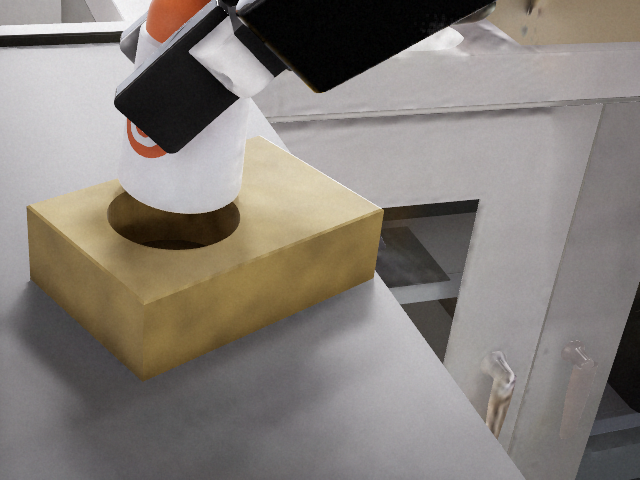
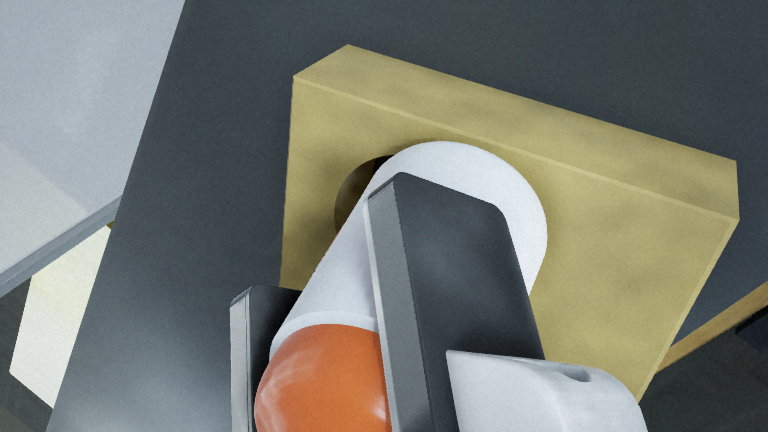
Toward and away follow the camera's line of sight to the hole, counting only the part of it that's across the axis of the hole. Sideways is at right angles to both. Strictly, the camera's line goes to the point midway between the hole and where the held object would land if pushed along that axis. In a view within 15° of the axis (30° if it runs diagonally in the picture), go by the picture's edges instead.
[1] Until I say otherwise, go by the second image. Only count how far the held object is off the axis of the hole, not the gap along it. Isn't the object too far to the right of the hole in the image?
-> Yes

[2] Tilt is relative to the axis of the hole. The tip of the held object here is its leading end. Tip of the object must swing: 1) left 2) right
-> 2

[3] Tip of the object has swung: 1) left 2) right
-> 1

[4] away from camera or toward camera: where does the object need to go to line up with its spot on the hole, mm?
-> away from camera, 11.5 mm

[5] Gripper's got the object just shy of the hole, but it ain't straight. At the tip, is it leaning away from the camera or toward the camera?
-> Toward

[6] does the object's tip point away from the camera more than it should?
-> no
